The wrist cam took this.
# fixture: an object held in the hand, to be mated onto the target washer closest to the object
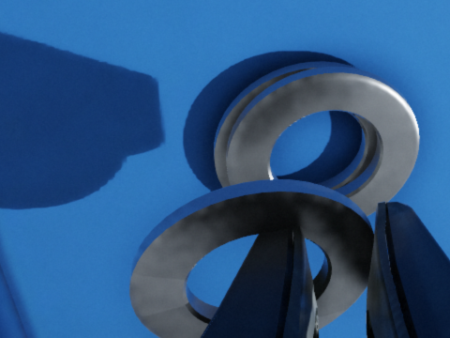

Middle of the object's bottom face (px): (255, 263)
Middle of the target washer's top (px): (326, 159)
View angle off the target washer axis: 40 degrees
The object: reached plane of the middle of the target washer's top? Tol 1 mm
No
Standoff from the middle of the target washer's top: 21.1 mm
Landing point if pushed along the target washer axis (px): (240, 155)
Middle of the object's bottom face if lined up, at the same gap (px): (357, 263)
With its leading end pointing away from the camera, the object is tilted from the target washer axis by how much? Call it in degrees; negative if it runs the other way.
-7
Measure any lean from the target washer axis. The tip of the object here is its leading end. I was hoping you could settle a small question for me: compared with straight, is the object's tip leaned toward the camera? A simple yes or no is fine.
Yes
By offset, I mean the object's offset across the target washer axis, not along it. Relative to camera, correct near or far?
Far
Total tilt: 7 degrees
